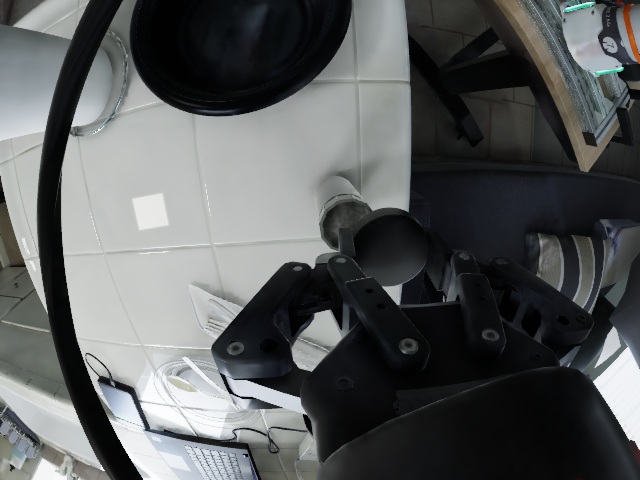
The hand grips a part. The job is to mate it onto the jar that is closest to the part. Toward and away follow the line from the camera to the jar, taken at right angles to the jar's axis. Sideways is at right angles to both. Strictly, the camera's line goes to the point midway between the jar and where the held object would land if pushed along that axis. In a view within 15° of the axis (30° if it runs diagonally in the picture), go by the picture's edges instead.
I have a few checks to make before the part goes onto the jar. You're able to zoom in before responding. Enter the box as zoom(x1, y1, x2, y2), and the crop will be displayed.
zoom(300, 140, 470, 310)
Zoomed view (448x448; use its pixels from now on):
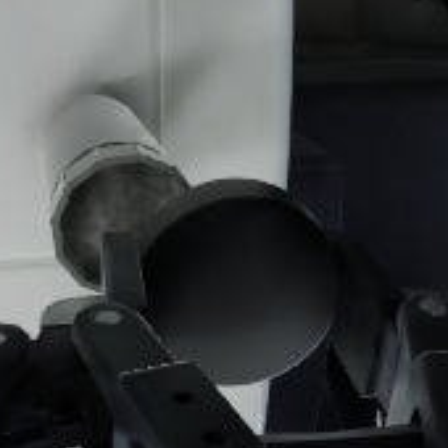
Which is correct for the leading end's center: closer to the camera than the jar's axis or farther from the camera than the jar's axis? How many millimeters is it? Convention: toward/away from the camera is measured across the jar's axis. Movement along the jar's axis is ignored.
farther, 10 mm
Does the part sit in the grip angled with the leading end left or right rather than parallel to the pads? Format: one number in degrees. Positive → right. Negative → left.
0
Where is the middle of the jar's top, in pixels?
[128, 228]
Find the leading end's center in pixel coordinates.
[229, 272]
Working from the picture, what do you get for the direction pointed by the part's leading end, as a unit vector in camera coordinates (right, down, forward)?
[0.04, -0.44, 0.90]
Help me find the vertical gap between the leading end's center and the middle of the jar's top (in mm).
29 mm
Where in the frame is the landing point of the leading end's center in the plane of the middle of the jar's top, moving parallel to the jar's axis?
[199, 228]
